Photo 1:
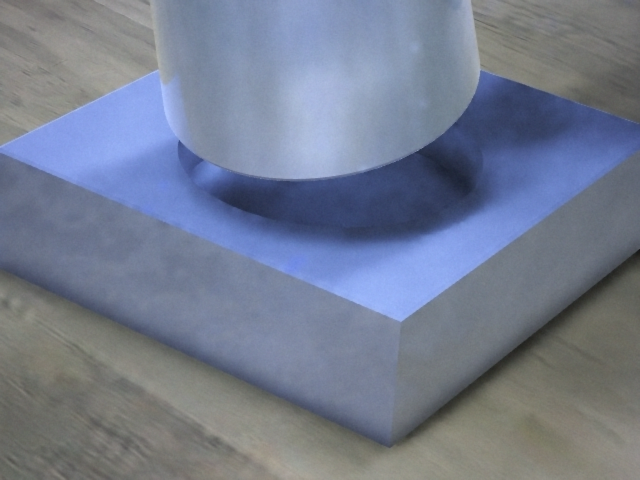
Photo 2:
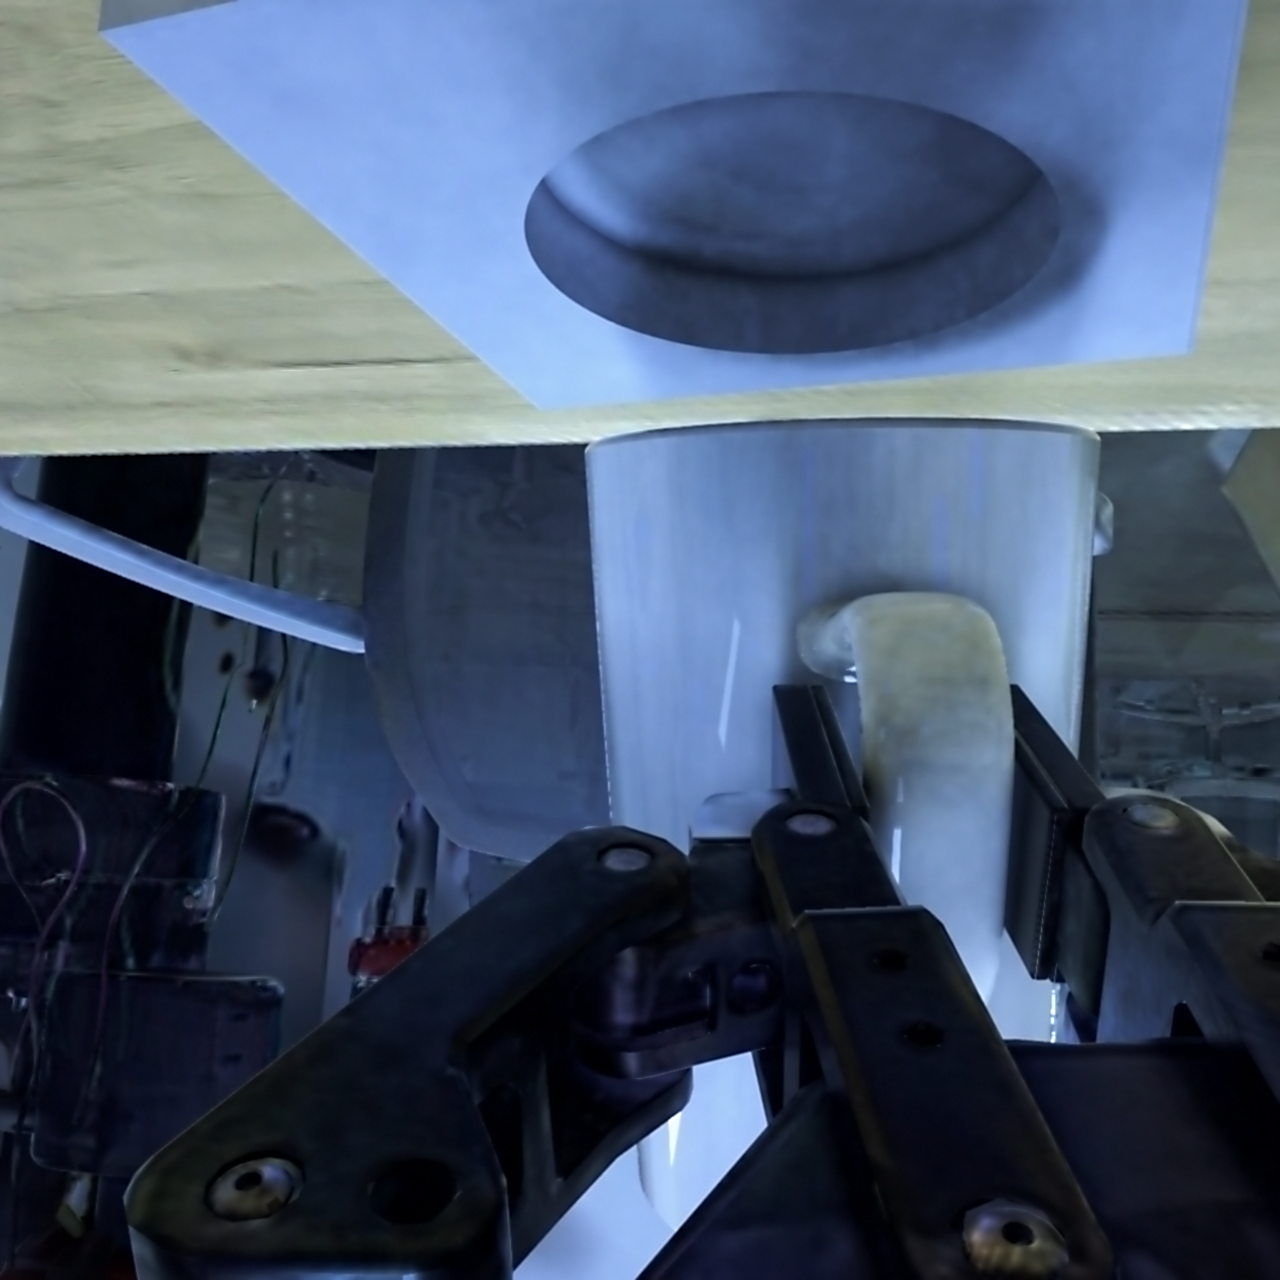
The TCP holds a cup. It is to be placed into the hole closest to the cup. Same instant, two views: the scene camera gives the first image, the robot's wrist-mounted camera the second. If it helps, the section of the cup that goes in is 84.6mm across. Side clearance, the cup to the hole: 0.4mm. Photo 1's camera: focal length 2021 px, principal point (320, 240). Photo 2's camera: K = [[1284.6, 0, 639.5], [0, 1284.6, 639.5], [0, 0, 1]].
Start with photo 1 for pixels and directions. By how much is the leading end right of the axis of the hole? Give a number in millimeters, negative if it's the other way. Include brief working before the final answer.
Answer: Leading end at (321, 83), hole at (330, 151)
Gap along the axis ≈ 28.1 mm
Pushed straight in, it lands at (315, 176)
Its miss has a component of 13.5 px left
Scale that way ≈ 3.64 px/mm
Offset = 13.5 / 3.64 = 3.7 mm
Answer: -3.7
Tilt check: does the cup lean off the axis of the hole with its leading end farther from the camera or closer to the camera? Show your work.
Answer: If it were straight, the cup would be seen about 65° from end-on
It's seen about 54° from end-on
Its back end leans 65 - 54 = 11° closer to the camera, so its leading end points farther from the camera
Answer: farther
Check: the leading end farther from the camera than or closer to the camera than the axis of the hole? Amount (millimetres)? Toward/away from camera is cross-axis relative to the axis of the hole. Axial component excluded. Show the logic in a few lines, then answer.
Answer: Photo 1: leading end at (321, 83), hole at (330, 151)
Photo 2: leading end at (835, 442), hole at (786, 249)
Let g be the gap along the axis, d the offset away from photo 1's camera, and s the offset to the right in photo 1
s ≈ -3.7 mm
In photo 1 it looks 18.0 mm out along the axis: 0.89 g + 0.46 d = 18.0
In photo 2 it looks 31.0 mm out along the axis: 0.89 g - 0.31 d - 0.34 s = 31.0
Solving: g = 28.1 mm, d = -15.2 mm
Answer: closer, 15.2 mm
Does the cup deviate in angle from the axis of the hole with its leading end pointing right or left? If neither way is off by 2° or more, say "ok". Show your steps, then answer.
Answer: Leading end at (321, 83)
20 mm back along its center line: (312, 20)
If it were straight, that would be at (325, 13)
The difference has a component of 12.7 px left
At about 3.86 px/mm, that's 12.7 / 3.86 = 3.3 mm
Its back end leans asin(3.3 / 20) = 9° that way, so its leading end points right
Answer: right
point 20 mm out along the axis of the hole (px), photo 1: (335, 86)
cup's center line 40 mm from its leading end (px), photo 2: (835, 679)
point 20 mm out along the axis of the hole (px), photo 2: (783, 365)
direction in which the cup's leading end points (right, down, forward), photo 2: [-0.01, -1.00, -0.07]
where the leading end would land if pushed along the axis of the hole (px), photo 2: (838, 285)
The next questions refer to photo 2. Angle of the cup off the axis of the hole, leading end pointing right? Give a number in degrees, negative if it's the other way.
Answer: -1
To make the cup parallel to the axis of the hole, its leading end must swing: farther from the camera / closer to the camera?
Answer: farther
